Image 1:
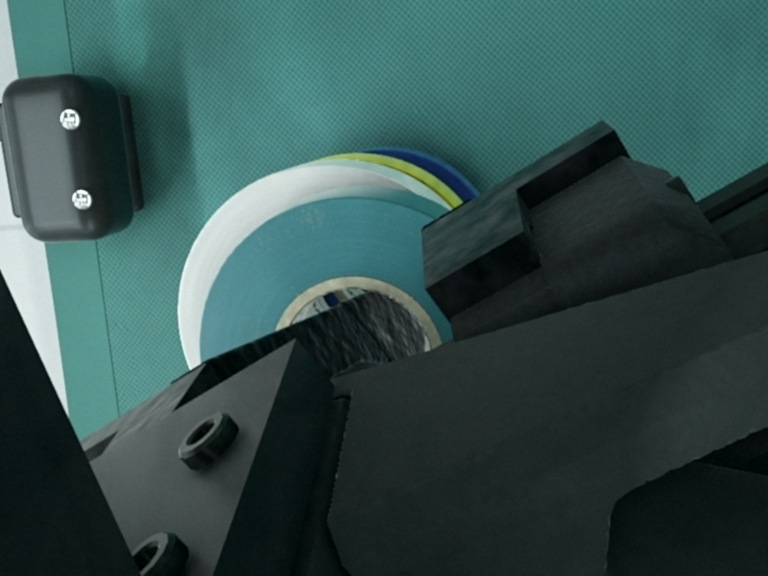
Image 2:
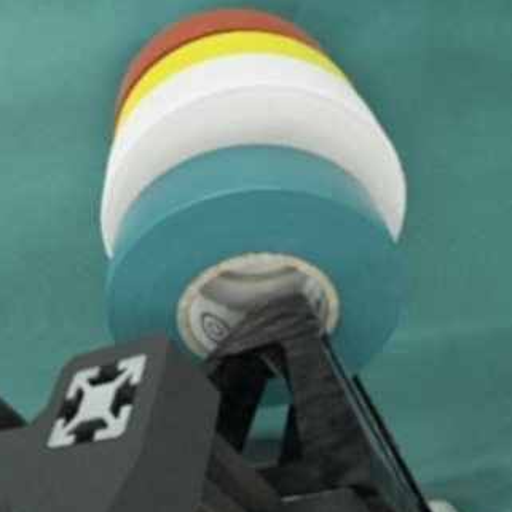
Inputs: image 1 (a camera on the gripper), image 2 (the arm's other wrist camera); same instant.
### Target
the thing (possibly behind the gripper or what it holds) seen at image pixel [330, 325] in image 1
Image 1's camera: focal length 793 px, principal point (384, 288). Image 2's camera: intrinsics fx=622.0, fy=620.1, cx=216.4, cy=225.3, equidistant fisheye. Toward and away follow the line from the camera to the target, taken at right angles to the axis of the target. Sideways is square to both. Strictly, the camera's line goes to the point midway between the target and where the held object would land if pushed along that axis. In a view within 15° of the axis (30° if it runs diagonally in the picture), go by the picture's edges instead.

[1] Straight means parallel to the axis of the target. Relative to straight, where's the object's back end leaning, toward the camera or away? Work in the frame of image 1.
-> It's leaning away from the camera.
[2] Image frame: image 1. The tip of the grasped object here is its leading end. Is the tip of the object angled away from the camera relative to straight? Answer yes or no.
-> no
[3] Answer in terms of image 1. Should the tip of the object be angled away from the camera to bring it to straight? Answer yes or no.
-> yes
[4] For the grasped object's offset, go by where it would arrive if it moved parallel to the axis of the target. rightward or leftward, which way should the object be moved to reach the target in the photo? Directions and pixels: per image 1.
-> leftward
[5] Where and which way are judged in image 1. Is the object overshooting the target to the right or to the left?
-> right
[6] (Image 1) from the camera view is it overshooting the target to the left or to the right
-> to the right
